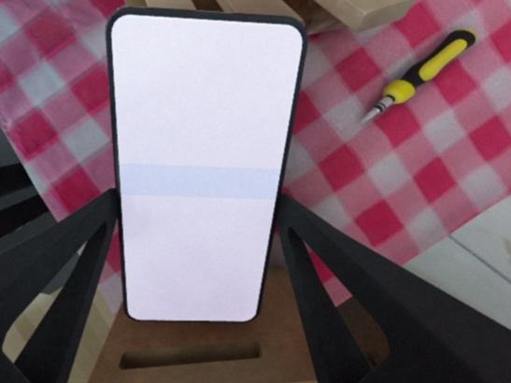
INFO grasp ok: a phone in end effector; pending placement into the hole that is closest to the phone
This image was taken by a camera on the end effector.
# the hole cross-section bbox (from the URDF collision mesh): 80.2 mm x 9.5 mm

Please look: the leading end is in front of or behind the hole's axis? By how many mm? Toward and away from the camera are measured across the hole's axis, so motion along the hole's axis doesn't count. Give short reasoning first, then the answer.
Leading end at (192, 316), hole at (191, 354)
Gap along the axis ≈ 15.5 mm
Pushed straight in, it lands at (193, 341)
Its miss has a component of 12.2 px away from the viewer
Scale that way ≈ 1.74 px/mm
Offset = 12.2 / 1.74 = 7.0 mm
Answer: 7.0 mm behind

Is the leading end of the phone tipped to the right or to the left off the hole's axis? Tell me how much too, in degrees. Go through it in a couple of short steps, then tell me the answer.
Leading end at (192, 316)
50 mm back along its center line: (195, 249)
If it were straight, that would be at (186, 233)
The difference has a component of 7.7 px to the right
At about 1.78 px/mm, that's 7.7 / 1.78 = 4.3 mm
Its tail end leans asin(4.3 / 50) = 5° that way, so its leading end points to the left
Answer: 5 degrees left

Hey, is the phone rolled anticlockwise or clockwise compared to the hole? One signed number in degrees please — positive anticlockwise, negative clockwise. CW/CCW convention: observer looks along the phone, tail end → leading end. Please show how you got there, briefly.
Across its leading end, its midline runs from (133, 315) to (249, 317)
Matched to the hole, that would run from (133, 315) to (249, 317)
So it's rolled about 0°
Answer: 0

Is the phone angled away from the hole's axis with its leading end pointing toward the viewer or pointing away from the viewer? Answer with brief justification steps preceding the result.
If it were straight, the phone would be seen about 49° from end-on
It's seen about 33° from end-on
Its tail end leans 49 - 33 = 16° toward the viewer, so its leading end points away from the viewer
Answer: Away
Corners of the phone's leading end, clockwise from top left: (135, 308), (248, 310), (250, 324), (131, 322)
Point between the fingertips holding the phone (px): (198, 200)
